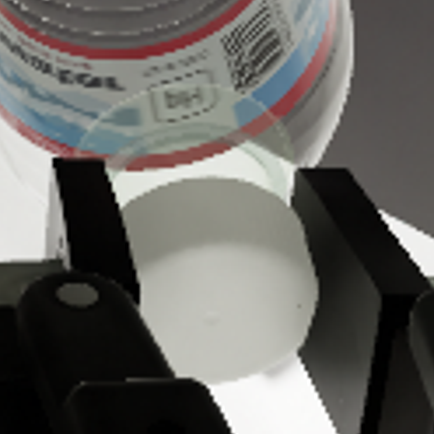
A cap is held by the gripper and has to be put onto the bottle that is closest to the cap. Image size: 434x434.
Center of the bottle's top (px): (188, 207)
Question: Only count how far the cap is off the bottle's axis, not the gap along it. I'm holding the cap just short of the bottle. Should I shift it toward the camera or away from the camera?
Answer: I should shift it away from the camera.
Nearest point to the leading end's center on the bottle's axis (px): (201, 274)
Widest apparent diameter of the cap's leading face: 212 px
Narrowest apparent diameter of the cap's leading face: 150 px
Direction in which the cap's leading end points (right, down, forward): [0.01, -0.61, 0.79]
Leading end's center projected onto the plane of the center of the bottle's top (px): (185, 189)
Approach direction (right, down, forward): [0.01, -0.62, 0.79]
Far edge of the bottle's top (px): (202, 276)
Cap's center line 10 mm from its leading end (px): (210, 312)
